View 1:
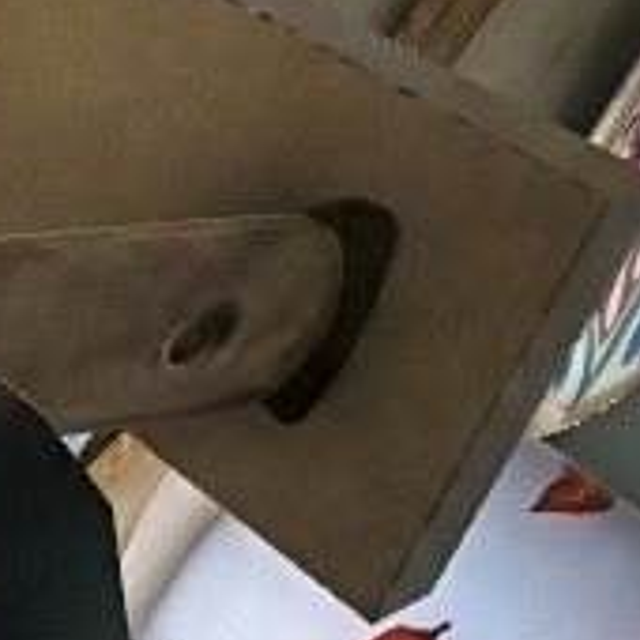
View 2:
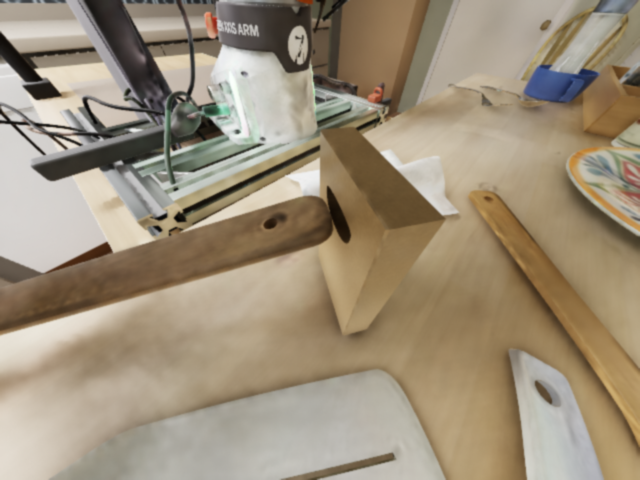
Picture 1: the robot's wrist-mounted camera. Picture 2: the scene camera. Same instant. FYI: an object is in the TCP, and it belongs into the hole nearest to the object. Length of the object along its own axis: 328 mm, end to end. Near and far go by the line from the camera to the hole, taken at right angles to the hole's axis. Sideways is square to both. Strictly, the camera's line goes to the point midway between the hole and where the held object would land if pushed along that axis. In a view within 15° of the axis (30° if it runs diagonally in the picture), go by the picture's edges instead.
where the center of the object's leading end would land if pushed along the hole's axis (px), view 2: [336, 214]
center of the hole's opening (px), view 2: [336, 215]
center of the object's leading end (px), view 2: [329, 215]
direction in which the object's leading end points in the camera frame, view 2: [0.96, -0.29, 0.04]
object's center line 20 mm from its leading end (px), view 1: [183, 313]

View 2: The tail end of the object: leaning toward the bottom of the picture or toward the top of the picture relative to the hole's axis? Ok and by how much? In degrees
7° down

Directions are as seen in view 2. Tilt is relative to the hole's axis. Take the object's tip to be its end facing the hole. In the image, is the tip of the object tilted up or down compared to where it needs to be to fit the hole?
up
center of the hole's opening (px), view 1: [307, 303]
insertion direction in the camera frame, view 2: [0.97, -0.18, 0.17]
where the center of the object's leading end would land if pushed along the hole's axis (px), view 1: [310, 299]
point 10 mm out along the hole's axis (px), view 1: [264, 316]

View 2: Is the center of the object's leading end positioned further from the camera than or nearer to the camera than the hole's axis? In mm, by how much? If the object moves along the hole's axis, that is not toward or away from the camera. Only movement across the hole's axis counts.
0.4 mm further
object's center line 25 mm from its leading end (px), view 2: [273, 232]
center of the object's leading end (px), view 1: [298, 302]
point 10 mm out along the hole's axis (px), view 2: [313, 219]

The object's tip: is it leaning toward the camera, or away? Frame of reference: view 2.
toward

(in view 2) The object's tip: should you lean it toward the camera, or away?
away

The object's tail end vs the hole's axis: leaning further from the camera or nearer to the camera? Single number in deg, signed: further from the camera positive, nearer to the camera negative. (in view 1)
+6

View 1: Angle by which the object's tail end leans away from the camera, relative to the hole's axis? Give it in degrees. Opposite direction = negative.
+6
